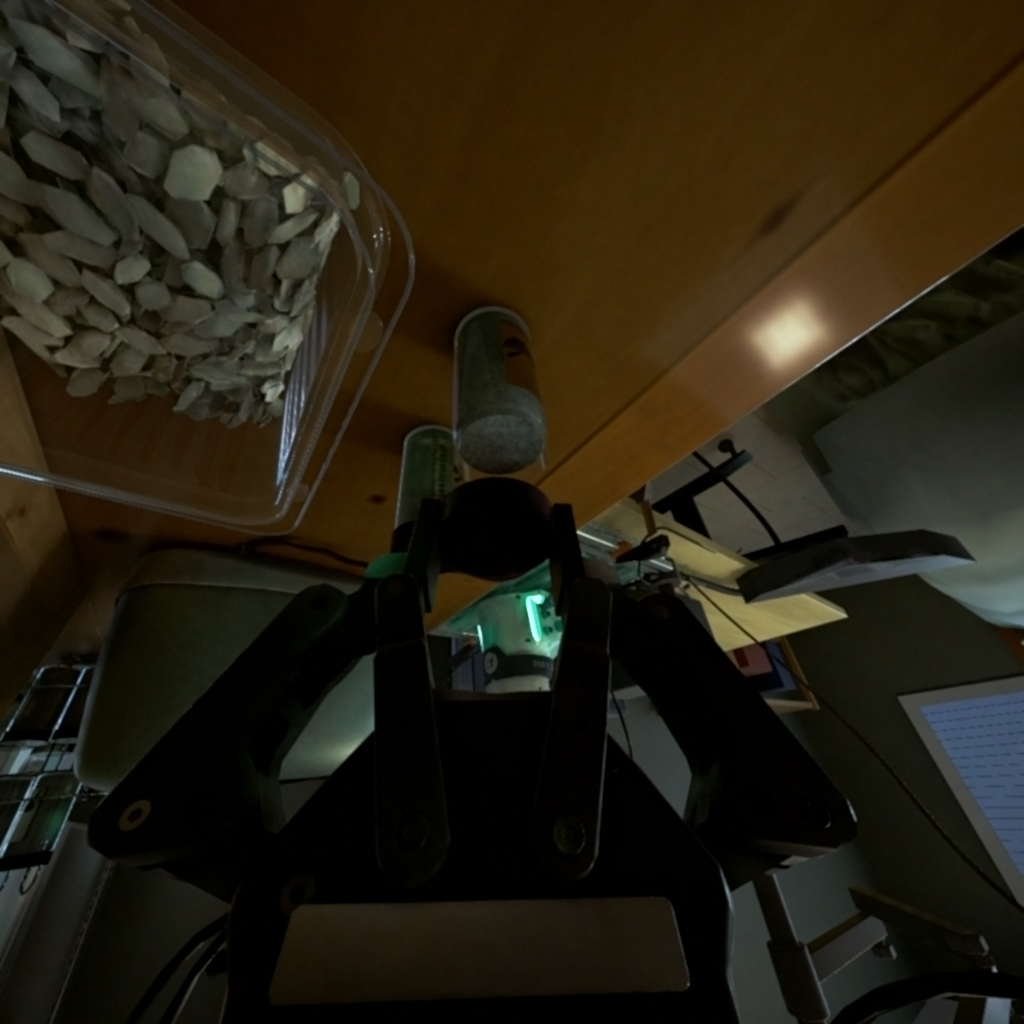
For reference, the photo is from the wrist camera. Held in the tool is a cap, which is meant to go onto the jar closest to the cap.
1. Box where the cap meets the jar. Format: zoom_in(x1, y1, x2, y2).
zoom_in(380, 370, 600, 590)
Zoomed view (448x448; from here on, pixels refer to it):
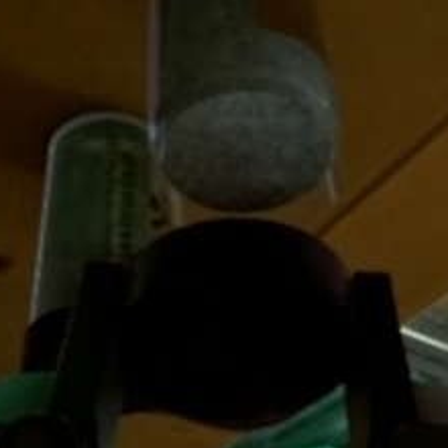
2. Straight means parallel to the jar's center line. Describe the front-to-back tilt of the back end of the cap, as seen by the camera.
Leaning toward the camera
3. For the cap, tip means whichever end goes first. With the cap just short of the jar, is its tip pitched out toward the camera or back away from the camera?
Back away from the camera
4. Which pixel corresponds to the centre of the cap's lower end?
(234, 302)
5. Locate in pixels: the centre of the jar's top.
(246, 157)
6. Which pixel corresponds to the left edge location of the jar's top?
(160, 163)
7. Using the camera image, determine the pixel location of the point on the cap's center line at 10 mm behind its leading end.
(236, 344)
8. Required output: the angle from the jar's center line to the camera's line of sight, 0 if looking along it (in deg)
46°
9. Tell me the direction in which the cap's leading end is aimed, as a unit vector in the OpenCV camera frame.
[-0.06, -0.76, 0.65]
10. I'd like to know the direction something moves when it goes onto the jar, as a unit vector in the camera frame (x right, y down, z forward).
[-0.07, -0.82, 0.57]
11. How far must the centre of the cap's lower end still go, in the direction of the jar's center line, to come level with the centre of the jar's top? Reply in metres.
0.037 m
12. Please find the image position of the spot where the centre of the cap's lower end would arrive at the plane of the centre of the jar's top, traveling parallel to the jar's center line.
(226, 158)
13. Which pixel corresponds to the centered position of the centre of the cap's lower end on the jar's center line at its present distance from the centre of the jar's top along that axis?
(257, 300)
